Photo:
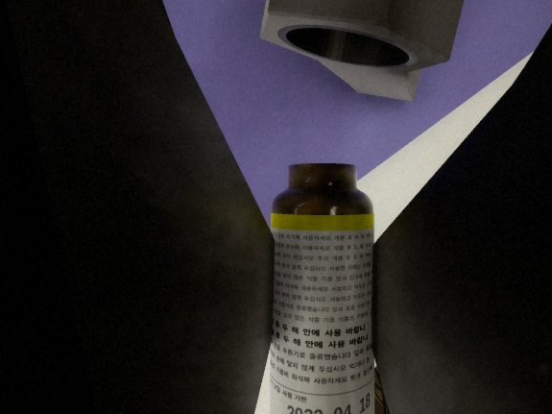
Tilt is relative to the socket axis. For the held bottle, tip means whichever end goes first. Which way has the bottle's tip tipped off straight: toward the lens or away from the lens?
Away from the lens, by 9°.
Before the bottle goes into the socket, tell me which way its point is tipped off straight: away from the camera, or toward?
Away
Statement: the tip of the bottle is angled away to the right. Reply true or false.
false
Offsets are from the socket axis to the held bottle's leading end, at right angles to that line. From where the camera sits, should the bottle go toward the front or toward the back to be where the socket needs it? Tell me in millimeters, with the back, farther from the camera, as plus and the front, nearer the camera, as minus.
+3 mm
